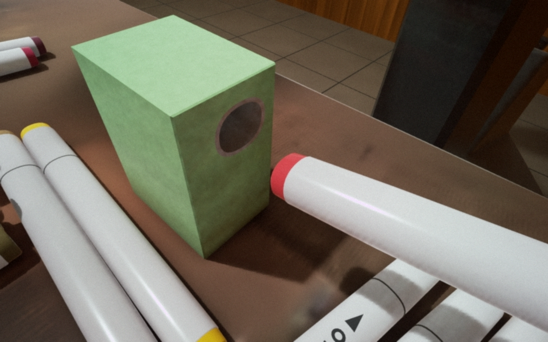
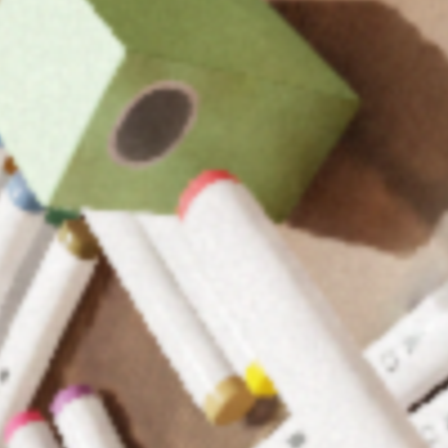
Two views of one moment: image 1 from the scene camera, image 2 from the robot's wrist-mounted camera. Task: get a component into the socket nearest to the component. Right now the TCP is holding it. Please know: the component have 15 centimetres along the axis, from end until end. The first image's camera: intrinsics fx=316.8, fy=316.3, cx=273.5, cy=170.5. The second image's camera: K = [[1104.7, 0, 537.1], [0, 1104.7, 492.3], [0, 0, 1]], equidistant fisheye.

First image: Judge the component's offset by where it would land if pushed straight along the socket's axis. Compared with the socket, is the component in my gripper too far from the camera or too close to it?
It's too far from the camera.
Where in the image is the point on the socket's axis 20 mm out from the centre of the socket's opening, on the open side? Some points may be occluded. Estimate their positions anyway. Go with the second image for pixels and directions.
(196, 180)
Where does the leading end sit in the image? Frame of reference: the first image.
(284, 173)
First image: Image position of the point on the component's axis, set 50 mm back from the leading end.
(465, 251)
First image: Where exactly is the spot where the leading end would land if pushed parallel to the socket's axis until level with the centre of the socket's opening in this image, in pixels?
(235, 141)
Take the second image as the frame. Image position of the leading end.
(207, 197)
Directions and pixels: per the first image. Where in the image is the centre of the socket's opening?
(241, 127)
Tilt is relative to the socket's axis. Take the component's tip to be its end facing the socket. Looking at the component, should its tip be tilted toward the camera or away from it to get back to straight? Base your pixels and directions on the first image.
toward
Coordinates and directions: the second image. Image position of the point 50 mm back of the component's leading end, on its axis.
(307, 351)
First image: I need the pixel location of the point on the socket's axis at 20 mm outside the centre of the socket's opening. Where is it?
(288, 157)
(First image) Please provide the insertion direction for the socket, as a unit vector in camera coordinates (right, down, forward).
[-0.75, -0.50, 0.43]
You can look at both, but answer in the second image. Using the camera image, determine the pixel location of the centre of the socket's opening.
(153, 125)
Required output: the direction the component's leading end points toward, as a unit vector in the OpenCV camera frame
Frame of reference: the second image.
[-0.54, -0.71, 0.45]
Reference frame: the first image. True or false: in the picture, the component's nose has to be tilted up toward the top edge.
True
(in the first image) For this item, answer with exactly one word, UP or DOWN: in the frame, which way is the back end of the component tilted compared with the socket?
UP
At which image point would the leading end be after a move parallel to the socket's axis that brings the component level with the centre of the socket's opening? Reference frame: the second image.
(161, 138)
